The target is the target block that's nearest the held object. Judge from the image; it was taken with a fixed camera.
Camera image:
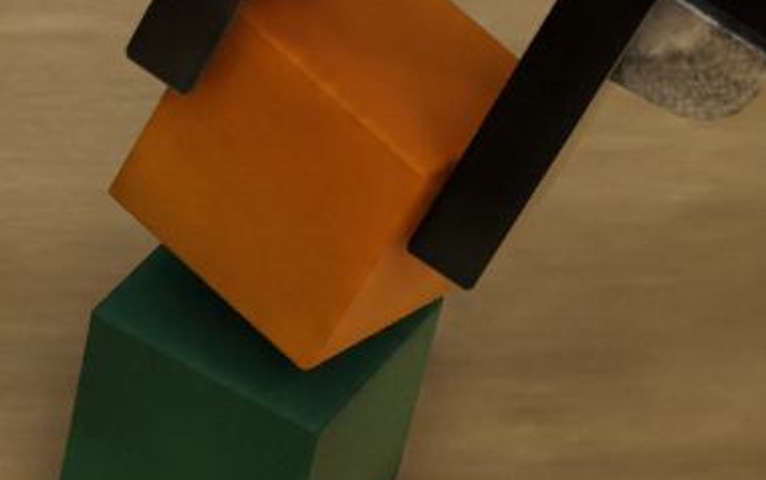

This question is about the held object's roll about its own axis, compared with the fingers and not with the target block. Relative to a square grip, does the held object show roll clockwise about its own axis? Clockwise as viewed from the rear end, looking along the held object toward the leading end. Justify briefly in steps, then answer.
Across its leading end, its midline runs from [181, 156] to [377, 333]
Square in the fingers, that would run from [166, 167] to [391, 322]
So it's rolled about 13° clockwise
=> Yes
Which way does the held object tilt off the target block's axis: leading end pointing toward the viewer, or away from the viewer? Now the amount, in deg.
Toward, 6°
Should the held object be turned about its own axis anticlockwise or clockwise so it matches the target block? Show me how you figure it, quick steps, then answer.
Across its leading end, its midline runs from [181, 156] to [377, 333]
Matched to the target block, that would run from [171, 162] to [386, 327]
So it's rolled about 8° clockwise
=> Anticlockwise
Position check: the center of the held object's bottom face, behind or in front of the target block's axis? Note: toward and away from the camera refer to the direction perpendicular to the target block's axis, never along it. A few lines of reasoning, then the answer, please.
Leading end at [278, 244], target block at [270, 300]
Gap along the axis ≈ 5.3 mm
Pushed straight on, it lands at [269, 285]
Its miss has a component of 15.0 px away from the viewer
Scale that way ≈ 6.82 px/mm
Offset = 15.0 / 6.82 = 2.2 mm
=> Behind
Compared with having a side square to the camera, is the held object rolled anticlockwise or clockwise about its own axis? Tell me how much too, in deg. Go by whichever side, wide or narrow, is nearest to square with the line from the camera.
Clockwise, 19°
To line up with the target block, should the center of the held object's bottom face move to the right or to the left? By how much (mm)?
Right, 0.4 mm
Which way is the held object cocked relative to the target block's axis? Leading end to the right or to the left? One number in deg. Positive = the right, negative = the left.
-15
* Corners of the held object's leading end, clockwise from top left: [103, 193], [255, 122], [449, 294], [303, 375]
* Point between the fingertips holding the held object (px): [334, 127]
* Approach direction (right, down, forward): [-0.14, 0.76, 0.64]
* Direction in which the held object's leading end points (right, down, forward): [-0.41, 0.72, 0.56]
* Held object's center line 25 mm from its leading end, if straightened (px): [324, 42]
